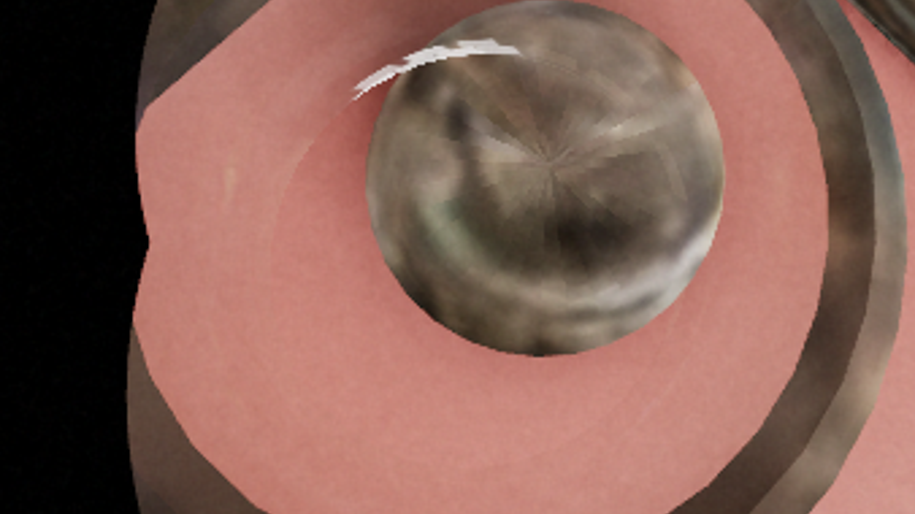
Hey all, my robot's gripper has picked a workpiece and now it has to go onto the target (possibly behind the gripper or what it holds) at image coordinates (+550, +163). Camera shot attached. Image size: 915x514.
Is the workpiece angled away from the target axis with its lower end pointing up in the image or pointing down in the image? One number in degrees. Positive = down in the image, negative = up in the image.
7
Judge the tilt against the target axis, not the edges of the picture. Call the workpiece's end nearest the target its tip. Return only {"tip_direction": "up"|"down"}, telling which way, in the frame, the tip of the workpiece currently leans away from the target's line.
{"tip_direction": "down"}
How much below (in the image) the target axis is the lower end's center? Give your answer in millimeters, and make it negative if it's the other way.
14.0
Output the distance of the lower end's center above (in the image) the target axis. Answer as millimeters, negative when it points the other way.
-14.0
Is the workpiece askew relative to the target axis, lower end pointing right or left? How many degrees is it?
Left, 8°
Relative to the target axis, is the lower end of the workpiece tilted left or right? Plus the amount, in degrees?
Left, 8°
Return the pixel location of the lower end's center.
(491, 240)
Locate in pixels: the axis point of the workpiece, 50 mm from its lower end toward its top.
(514, 182)
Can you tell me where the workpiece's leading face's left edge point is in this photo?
(260, 236)
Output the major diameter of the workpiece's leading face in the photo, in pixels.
444 px
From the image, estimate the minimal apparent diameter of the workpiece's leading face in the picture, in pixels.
421 px
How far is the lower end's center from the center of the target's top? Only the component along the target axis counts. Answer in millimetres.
Unclear when looking along the axis: about 0 to 12 mm. A side view would help.
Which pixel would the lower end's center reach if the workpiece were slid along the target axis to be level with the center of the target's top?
(495, 239)
